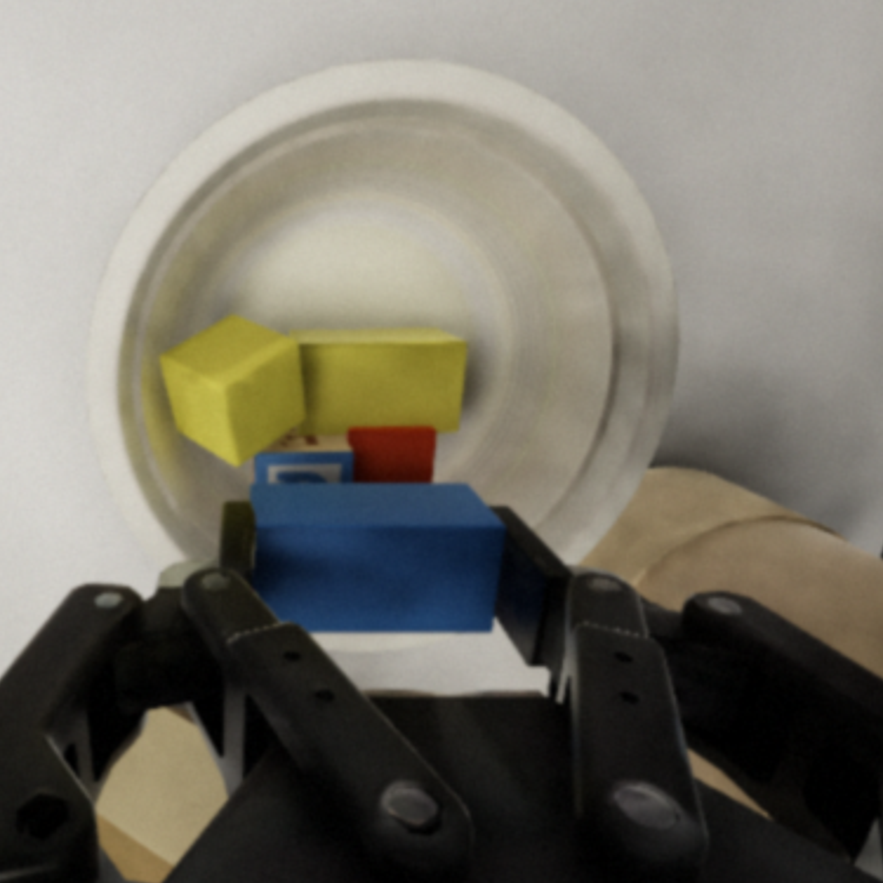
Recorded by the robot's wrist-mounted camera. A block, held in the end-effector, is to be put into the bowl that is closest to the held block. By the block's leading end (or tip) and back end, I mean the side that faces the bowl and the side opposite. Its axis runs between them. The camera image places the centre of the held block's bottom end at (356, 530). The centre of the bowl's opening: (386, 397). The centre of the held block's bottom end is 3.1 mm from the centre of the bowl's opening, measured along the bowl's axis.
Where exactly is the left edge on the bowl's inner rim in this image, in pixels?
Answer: (117, 400)
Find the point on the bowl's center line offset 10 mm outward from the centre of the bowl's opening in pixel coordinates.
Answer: (396, 406)
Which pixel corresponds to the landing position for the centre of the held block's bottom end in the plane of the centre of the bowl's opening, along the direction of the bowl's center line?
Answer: (354, 525)
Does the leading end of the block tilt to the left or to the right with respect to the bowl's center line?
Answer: right
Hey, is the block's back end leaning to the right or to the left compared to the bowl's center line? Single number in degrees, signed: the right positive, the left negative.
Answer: -3.0
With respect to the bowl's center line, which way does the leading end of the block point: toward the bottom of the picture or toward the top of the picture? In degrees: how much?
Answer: up, 0.2 degrees
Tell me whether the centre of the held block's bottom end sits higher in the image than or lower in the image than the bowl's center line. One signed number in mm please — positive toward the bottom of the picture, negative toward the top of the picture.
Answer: 36.4
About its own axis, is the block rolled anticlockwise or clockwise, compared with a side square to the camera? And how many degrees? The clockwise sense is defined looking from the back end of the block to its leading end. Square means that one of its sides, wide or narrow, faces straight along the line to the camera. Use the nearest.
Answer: clockwise, 20.7 degrees
